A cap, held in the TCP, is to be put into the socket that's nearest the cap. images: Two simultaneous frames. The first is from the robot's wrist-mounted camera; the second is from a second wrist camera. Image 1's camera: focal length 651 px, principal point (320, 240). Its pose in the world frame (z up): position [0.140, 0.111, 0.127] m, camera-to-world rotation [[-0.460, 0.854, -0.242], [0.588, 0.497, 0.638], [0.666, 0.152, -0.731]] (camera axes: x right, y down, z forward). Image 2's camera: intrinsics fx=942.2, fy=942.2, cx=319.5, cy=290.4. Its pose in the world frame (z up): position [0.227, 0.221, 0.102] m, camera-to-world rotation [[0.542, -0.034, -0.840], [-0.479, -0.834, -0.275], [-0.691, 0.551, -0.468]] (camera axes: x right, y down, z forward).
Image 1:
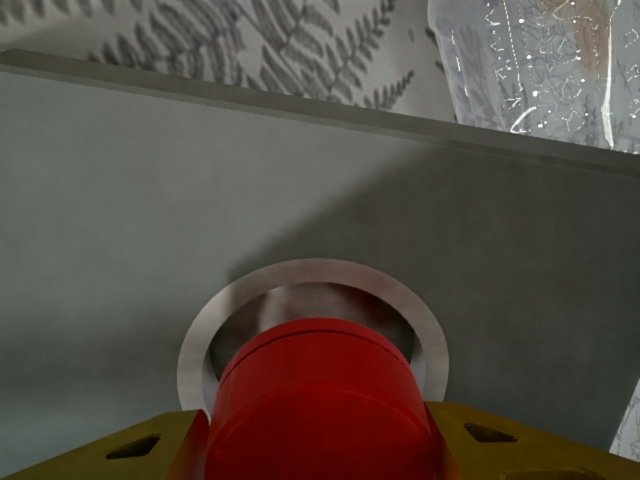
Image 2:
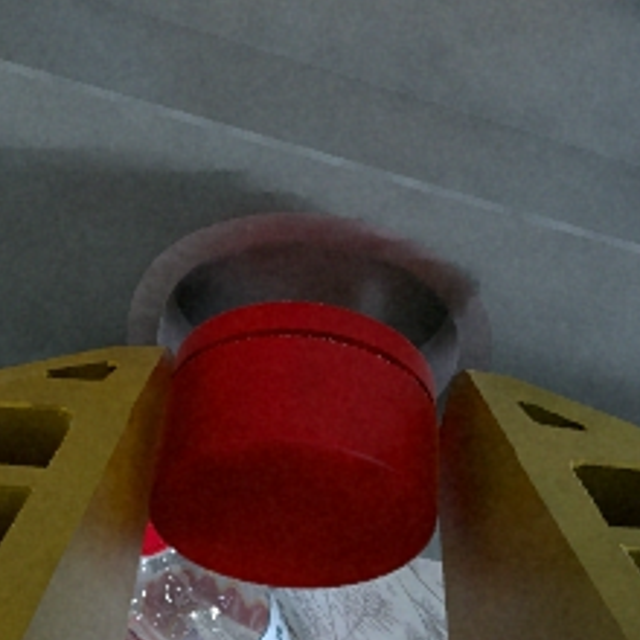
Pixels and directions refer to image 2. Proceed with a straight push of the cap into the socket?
Yes. It's lined up and straight, so guide it straight in.
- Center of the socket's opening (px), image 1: (315, 383)
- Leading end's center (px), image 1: (317, 405)
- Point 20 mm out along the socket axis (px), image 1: (320, 475)
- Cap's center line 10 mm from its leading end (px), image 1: (320, 451)
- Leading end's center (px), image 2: (301, 390)
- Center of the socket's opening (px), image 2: (305, 350)
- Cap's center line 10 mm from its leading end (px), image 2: (293, 467)
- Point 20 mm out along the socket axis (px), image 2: (293, 503)
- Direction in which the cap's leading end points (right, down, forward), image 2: [0.06, -0.73, 0.68]
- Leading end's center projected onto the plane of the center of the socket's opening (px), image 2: (304, 350)
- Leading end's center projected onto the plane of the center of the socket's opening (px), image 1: (316, 383)
